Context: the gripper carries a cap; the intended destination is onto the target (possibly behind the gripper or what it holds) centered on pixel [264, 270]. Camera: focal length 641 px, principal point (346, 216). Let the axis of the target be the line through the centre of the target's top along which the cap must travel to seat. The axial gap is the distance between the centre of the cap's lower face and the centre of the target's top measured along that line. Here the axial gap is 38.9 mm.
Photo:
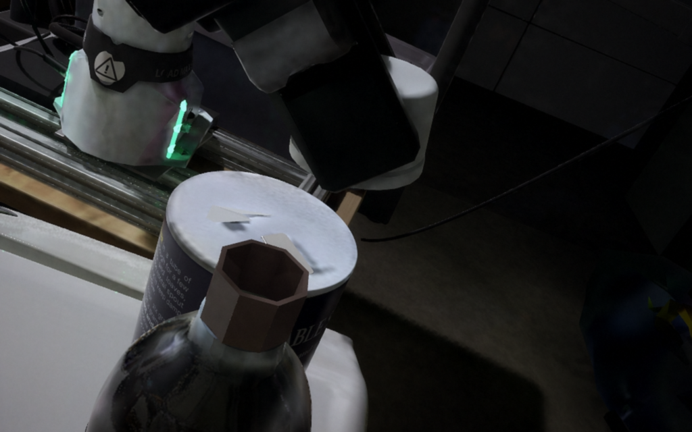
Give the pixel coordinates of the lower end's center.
(356, 157)
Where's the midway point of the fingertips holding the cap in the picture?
(373, 136)
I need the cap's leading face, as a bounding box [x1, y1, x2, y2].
[289, 128, 421, 190]
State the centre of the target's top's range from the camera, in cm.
16.7 cm
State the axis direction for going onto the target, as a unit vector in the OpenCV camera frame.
[-0.35, 0.80, 0.49]
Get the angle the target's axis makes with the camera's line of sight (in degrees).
53.4
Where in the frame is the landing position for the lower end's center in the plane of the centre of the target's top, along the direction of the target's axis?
(302, 283)
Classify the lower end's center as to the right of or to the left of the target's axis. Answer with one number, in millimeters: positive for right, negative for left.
10.3
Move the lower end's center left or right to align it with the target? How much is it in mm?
10.3 mm left
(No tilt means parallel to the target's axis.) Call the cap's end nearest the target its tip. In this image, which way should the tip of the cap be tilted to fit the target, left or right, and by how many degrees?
Left, 11.6 degrees
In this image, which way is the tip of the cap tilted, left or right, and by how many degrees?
Right, 11.6 degrees
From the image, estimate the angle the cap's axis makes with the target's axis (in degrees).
11.7
